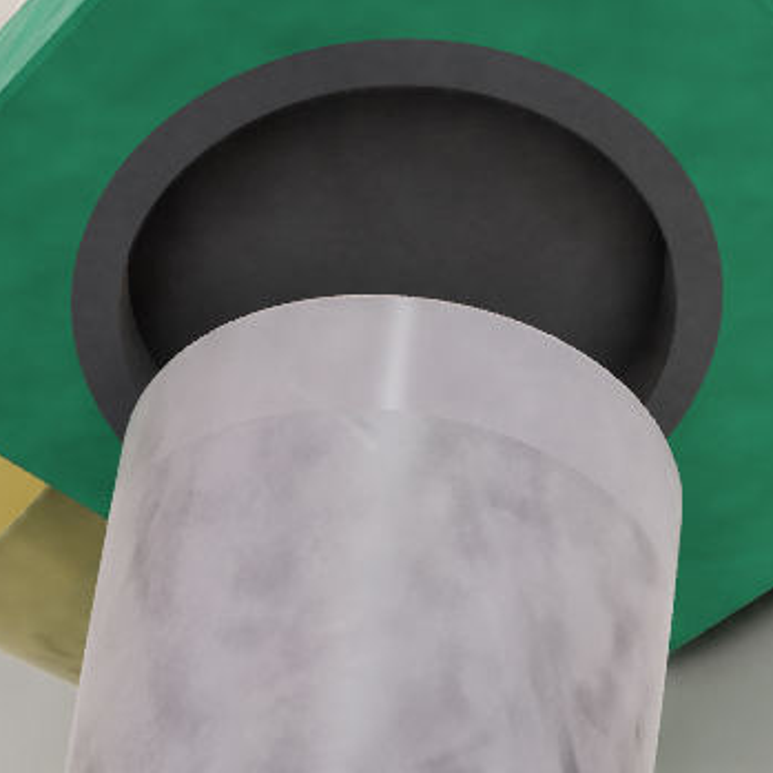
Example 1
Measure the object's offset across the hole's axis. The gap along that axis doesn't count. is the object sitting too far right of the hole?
no
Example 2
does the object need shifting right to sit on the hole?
yes
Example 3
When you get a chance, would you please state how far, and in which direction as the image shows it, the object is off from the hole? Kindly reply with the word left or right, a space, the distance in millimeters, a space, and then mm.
left 0.8 mm
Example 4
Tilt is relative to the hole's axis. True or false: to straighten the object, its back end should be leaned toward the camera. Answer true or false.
true
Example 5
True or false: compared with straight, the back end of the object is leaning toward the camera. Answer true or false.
false
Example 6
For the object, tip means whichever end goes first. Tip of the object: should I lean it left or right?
Left.
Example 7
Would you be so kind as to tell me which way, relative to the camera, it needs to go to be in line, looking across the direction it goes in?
Toward the camera
